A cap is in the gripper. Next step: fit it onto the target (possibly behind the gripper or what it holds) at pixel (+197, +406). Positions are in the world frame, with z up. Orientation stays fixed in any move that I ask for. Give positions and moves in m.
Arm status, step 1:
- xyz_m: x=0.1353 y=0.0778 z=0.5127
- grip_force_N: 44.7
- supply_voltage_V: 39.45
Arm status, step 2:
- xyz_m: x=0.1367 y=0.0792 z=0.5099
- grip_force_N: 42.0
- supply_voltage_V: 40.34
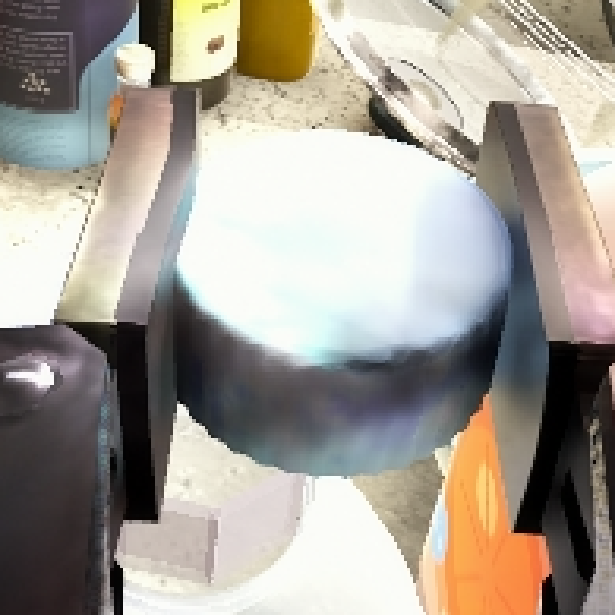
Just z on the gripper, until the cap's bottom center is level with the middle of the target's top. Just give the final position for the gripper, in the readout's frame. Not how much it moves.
x=0.1367 y=0.0792 z=0.4971
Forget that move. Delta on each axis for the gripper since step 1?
x=0.0014 y=0.0014 z=-0.0028
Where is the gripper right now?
x=0.1367 y=0.0792 z=0.5099
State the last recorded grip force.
42.0 N
